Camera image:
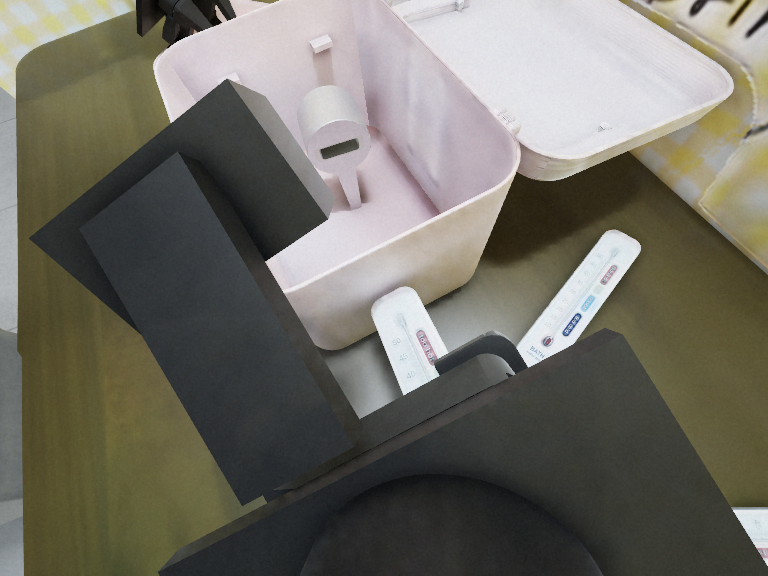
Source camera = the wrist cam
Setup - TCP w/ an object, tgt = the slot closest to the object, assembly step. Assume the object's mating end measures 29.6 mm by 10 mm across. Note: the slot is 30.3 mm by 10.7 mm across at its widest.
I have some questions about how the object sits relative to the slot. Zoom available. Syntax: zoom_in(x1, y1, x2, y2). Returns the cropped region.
zoom_in(170, 40, 550, 420)
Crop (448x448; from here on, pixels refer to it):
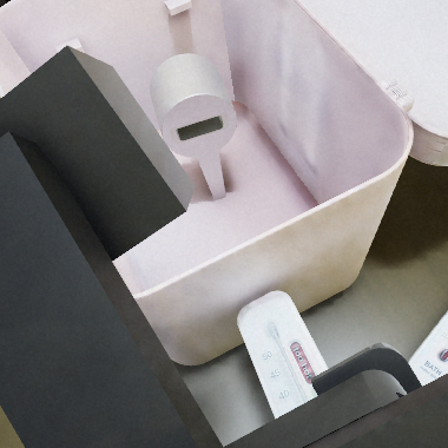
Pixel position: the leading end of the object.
(260, 302)
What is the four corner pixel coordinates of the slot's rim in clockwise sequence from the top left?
(175, 129), (221, 114), (224, 128), (179, 141)
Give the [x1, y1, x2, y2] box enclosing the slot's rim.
[175, 114, 224, 141]
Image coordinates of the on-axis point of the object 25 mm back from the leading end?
(278, 341)
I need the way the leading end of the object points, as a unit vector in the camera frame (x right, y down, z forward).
[-0.33, -0.73, 0.60]
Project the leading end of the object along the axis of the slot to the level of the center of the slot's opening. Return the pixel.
(200, 130)
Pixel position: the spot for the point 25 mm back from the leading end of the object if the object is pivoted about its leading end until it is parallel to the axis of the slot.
(276, 347)
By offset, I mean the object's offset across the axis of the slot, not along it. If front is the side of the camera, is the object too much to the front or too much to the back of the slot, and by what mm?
Too much to the back, 2 mm.
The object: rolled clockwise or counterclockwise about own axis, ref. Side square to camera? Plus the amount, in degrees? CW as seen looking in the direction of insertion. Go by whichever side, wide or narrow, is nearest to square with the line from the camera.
5.8° counterclockwise
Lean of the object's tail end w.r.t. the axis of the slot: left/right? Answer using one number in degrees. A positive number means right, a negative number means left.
4.8
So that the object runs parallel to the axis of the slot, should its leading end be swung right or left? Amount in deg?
4.8° right
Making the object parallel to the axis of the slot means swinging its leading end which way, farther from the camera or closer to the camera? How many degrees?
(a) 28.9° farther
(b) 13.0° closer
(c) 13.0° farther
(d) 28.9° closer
b
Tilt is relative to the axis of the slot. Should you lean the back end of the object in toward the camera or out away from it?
away
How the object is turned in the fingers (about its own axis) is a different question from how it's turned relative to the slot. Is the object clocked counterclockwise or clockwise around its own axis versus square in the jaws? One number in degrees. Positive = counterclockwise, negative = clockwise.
-5.2
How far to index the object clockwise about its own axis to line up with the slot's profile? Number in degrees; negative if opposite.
11.0
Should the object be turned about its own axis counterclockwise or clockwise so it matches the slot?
Clockwise
